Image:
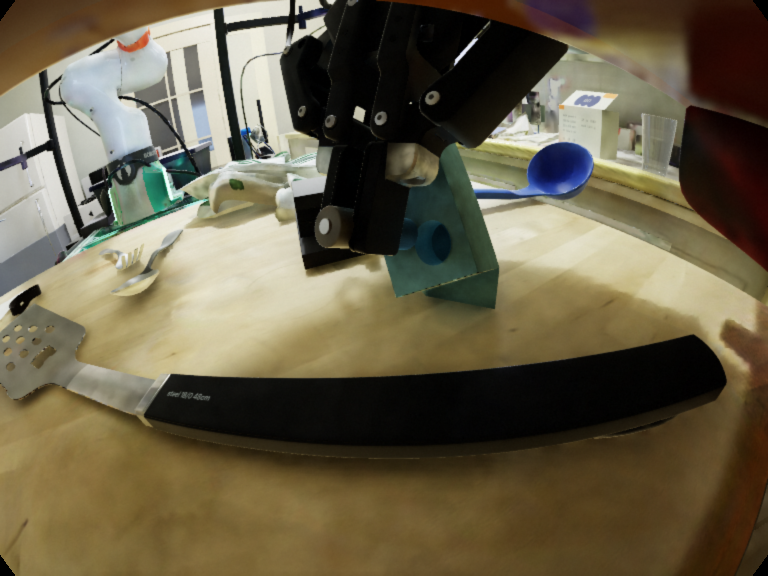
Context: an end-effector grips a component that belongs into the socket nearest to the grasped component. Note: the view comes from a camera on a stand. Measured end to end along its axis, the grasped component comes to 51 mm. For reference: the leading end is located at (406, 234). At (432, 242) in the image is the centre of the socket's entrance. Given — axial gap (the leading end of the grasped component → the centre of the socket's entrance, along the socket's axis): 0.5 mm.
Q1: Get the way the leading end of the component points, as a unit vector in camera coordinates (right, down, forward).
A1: [0.61, -0.04, 0.79]
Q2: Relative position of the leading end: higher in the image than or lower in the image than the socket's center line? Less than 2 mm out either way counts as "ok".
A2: higher
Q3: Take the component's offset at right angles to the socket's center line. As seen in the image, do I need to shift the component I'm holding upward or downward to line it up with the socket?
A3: downward
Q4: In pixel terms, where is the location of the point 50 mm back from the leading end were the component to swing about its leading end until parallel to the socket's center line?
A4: (322, 235)
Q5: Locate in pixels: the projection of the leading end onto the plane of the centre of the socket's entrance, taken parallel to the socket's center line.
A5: (407, 234)
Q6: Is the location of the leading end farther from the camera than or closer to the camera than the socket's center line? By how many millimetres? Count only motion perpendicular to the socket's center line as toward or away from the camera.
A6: farther, 12.8 mm
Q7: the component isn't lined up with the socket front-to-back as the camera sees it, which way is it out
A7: back, away from the camera
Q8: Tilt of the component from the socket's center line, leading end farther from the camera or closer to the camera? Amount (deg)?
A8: farther, 1 degree
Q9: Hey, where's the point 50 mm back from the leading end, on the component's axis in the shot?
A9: (323, 220)
